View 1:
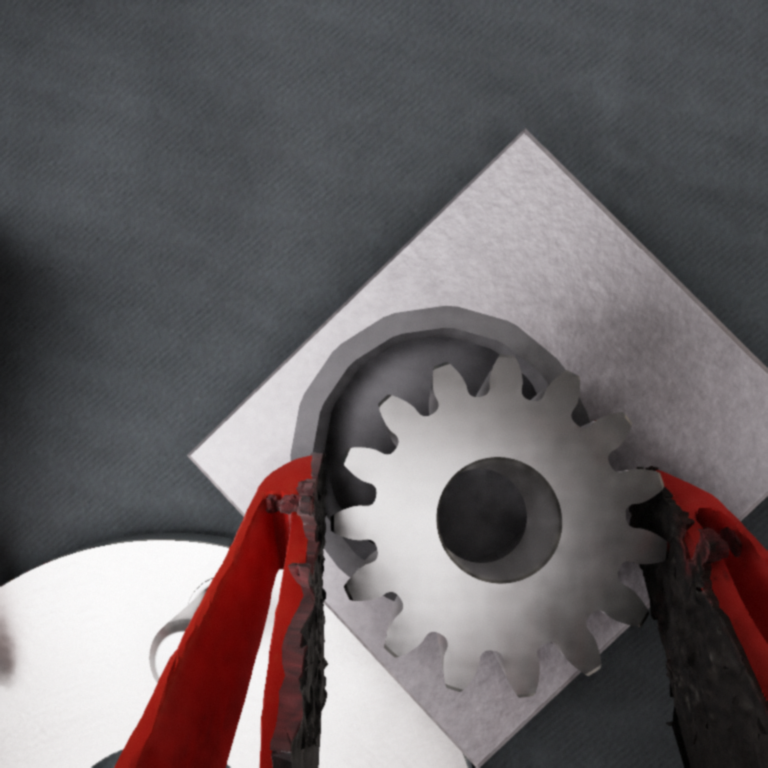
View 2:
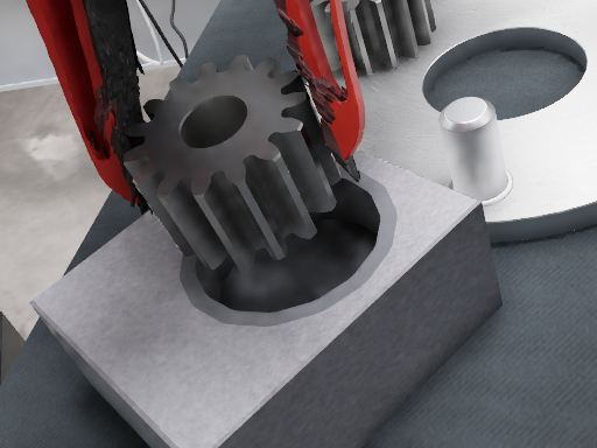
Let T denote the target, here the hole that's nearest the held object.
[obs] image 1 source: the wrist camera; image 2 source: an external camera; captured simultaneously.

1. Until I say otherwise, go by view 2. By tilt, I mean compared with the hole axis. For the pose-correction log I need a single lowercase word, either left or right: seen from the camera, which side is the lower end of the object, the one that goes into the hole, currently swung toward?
right
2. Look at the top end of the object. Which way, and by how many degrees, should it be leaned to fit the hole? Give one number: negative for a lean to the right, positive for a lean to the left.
-3°
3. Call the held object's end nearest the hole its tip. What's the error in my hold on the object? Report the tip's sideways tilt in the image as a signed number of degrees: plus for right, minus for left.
3°
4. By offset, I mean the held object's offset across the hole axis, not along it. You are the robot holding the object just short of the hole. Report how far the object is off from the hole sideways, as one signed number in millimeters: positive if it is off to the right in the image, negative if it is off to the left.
-2.9 mm
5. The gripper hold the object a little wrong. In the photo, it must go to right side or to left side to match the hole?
Right side
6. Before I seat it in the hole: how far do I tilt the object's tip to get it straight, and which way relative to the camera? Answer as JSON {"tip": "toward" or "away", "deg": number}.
{"tip": "toward", "deg": 7}
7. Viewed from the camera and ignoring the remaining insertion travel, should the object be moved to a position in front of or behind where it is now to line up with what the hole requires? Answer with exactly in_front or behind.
in_front
